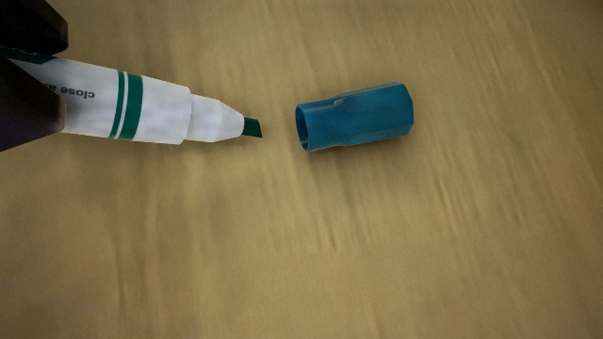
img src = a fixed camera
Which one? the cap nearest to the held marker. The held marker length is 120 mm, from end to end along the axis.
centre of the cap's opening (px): (301, 128)
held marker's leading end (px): (262, 132)
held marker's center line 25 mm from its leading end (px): (179, 118)
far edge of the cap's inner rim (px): (297, 129)
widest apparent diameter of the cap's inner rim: 43 px
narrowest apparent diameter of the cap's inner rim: 10 px
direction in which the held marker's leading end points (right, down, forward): [0.86, 0.11, 0.50]

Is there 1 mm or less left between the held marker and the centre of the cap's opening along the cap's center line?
no
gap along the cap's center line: 11.7 mm
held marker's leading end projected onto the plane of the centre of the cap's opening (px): (300, 124)
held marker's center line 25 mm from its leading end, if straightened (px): (177, 149)

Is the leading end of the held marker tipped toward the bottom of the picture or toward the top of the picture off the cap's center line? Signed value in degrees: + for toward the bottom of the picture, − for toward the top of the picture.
18.7

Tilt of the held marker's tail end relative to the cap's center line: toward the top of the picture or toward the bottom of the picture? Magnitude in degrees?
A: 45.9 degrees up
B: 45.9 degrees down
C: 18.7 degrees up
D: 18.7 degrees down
C

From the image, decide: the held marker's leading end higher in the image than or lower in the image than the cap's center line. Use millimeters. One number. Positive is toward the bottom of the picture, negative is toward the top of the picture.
-1.2

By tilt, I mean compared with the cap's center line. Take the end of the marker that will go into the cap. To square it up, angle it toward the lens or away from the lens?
Toward the lens

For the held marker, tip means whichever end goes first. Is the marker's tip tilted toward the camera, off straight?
No.

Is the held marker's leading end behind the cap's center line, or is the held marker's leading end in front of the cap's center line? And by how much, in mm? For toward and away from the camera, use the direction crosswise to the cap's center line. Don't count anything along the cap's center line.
1.1 mm behind

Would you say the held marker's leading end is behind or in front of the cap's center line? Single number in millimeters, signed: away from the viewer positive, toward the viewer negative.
1.1
